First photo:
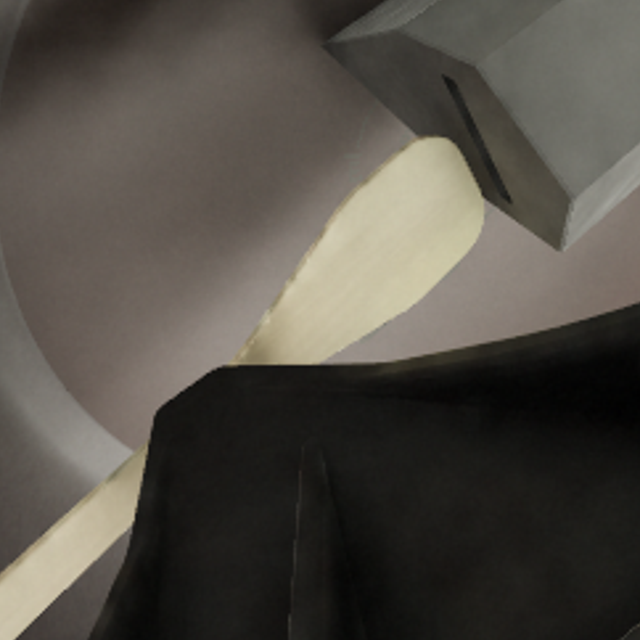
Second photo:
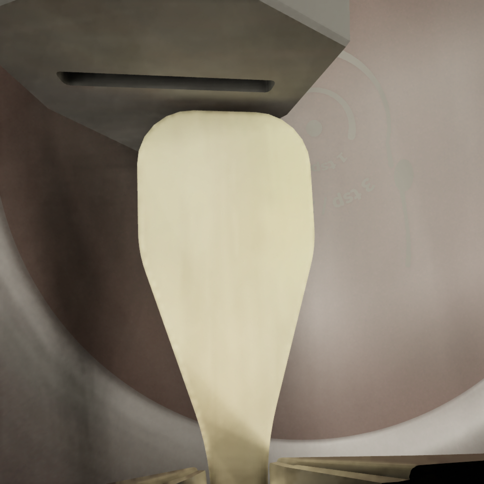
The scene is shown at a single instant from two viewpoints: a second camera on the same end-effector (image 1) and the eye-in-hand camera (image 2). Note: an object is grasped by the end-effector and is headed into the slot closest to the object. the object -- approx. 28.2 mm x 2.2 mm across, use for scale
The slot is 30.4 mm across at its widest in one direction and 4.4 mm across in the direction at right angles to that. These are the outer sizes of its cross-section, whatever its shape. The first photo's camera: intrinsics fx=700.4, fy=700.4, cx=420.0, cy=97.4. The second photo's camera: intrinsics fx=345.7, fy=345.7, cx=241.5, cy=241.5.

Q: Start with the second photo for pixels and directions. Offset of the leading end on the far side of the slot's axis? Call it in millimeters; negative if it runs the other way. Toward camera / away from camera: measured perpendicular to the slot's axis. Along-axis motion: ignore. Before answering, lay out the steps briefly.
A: The second photo: leading end at (224, 112), slot at (171, 82)
The first photo: leading end at (469, 171), slot at (479, 142)
Let g be the gap along the axis, d the offset away from the second photo's camera, and s the offset to the right in the second photo
s ≈ 8.0 mm
In the second photo it looks 4.1 mm out along the axis: 0.92 g + 0.38 d - 0.03 s = 4.1
In the first photo it looks 3.0 mm across the axis (down is positive): -0.57 d + 0.82 s = 3.0
Solving: g = 2.1 mm, d = 6.2 mm
Final answer: 6.2
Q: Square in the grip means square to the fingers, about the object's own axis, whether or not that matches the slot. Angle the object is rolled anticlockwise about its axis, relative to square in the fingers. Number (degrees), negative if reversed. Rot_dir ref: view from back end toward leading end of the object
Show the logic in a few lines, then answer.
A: Across its leading end, its midline runs from (163, 111) to (282, 114)
Square in the fingers, that would run from (163, 113) to (284, 111)
So it's rolled about 6° clockwise
Final answer: -6
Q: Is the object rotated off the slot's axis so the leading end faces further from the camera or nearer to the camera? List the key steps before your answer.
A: Leading end at (224, 112)
50 mm back along its center line: (237, 427)
If it were straight, that would be at (233, 408)
The difference has a component of 21.7 px nearer to the camera
At about 3.35 px/mm, that's 21.7 / 3.35 = 6.5 mm
Its back end leans asin(6.5 / 50) = 7° that way, so its leading end points further from the camera
Final answer: Further
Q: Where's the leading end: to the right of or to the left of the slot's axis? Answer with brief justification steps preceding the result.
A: Leading end at (224, 112), slot at (171, 82)
Gap along the axis ≈ 2.2 mm
Pushed straight in, it lands at (224, 99)
Its miss has a component of 52.0 px to the right
Scale that way ≈ 6.47 px/mm
Offset = 52.0 / 6.47 = 8.0 mm
Final answer: Right
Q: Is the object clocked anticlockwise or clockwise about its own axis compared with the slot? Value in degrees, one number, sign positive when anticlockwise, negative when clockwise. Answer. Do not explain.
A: 1
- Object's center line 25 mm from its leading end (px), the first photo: (372, 261)
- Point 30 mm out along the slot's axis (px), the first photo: (344, 249)
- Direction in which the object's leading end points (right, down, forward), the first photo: [0.71, -0.60, 0.37]
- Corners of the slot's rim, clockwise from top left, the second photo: (53, 71), (276, 80), (269, 92), (64, 85)
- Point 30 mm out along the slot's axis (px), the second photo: (178, 287)
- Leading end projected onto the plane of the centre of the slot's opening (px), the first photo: (477, 164)
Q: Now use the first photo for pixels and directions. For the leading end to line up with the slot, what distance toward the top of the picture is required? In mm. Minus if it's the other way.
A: 2.9
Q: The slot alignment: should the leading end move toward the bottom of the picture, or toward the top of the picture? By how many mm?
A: 2.9 mm up
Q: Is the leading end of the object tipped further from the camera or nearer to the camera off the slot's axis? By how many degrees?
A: 6° further
